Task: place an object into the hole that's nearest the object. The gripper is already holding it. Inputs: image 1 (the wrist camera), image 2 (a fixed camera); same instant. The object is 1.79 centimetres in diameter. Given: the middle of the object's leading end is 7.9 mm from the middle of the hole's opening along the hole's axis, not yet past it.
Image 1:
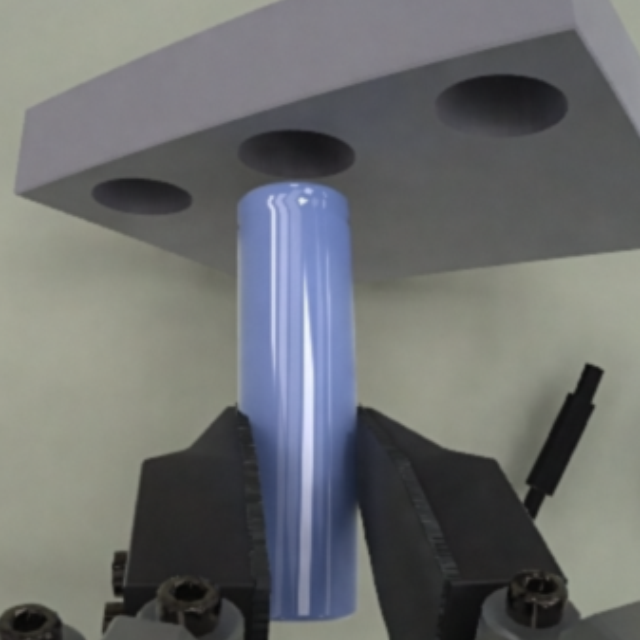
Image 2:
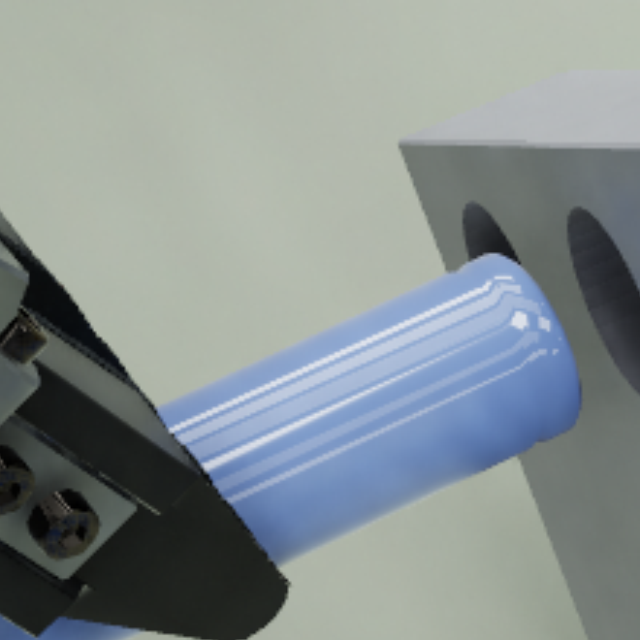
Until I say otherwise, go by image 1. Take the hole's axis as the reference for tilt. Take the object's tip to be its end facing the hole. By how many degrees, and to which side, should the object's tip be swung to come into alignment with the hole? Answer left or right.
4 degrees, right
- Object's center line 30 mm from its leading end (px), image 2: [253, 471]
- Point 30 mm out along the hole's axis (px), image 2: [322, 428]
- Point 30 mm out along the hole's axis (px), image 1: [289, 334]
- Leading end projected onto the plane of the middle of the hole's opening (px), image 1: [294, 156]
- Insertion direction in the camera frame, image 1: [0.07, -0.99, 0.14]
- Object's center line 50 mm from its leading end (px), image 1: [298, 516]
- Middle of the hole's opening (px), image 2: [615, 304]
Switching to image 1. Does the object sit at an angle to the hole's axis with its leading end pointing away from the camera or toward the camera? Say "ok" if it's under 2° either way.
ok
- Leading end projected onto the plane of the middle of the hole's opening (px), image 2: [614, 305]
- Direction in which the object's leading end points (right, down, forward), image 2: [0.85, -0.40, 0.33]
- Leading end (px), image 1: [293, 200]
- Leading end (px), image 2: [538, 337]
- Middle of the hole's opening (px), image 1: [296, 155]
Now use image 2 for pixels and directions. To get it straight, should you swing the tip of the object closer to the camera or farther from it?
closer
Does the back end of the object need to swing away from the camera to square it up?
Yes
